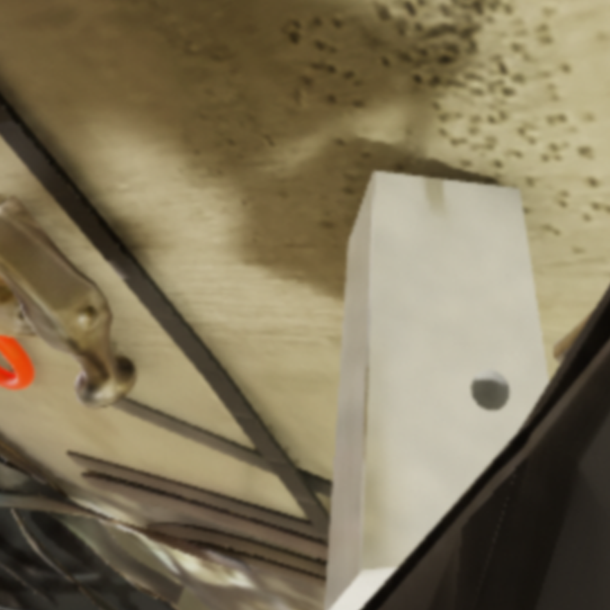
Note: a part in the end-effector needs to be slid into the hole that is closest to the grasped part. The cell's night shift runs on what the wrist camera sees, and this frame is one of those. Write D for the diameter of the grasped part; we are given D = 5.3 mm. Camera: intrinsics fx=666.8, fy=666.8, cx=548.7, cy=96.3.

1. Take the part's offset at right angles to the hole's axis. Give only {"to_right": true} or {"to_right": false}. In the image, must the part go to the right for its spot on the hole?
{"to_right": false}
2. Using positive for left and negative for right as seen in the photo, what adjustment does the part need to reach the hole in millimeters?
+4.1 mm
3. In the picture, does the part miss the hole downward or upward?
It misses downward in the picture.
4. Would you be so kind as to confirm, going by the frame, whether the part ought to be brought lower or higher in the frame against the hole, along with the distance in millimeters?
Higher, 5.8 mm
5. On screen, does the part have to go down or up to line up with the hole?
Up
